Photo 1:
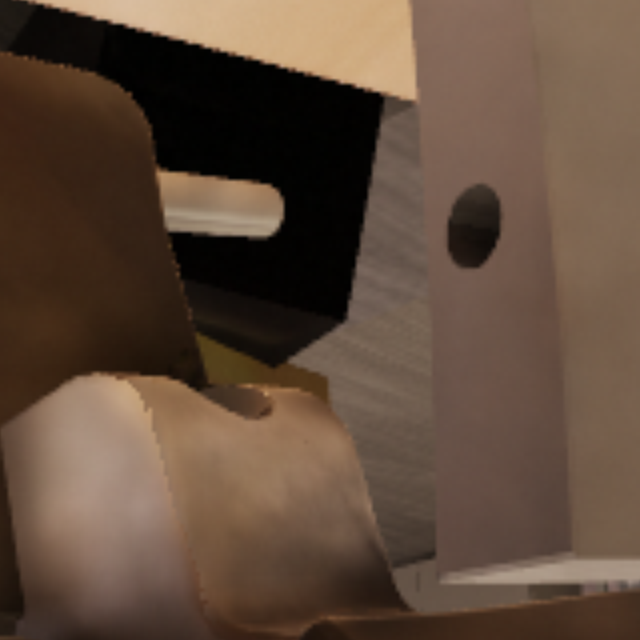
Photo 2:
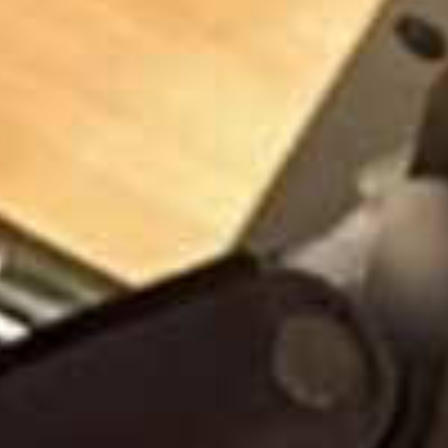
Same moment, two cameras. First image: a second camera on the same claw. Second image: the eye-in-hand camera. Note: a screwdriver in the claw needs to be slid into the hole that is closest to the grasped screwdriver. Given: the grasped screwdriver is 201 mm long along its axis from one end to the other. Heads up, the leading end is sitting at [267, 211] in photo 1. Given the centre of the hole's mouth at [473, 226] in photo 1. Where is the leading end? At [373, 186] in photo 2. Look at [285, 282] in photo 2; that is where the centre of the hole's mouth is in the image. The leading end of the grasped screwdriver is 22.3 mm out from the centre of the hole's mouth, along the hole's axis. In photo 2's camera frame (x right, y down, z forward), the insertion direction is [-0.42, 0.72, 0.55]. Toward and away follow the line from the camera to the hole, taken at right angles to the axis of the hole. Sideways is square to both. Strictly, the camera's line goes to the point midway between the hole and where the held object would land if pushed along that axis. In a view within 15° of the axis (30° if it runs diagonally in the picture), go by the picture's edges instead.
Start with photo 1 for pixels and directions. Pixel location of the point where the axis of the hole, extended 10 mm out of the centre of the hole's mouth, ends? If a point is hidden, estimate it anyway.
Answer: [384, 209]
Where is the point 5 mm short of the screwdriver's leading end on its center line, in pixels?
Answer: [224, 207]
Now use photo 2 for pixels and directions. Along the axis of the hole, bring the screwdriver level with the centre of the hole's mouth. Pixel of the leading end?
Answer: [281, 300]
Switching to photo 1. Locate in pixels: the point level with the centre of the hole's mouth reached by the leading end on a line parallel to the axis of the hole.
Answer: [479, 251]
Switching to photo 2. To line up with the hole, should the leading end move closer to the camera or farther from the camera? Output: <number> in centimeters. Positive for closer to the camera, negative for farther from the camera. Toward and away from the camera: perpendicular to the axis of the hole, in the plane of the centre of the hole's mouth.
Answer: -0.25
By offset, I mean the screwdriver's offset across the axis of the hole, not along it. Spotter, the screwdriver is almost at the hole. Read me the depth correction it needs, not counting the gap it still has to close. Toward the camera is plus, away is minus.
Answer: -2.5 mm
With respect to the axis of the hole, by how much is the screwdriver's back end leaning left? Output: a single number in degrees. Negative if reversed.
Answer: -16
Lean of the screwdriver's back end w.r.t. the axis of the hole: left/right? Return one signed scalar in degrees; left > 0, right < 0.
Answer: -16
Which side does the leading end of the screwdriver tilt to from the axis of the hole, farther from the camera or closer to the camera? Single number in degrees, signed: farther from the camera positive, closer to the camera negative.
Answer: +10
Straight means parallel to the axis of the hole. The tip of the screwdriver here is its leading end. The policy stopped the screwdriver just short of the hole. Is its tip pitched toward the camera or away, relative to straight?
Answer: Its tip is pitched away from the camera.
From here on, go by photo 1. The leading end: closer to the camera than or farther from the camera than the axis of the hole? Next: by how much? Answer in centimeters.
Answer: 0.17 cm closer
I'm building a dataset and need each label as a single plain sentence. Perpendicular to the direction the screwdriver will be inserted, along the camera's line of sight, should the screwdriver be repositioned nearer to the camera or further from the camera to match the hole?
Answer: It should be repositioned further from the camera.
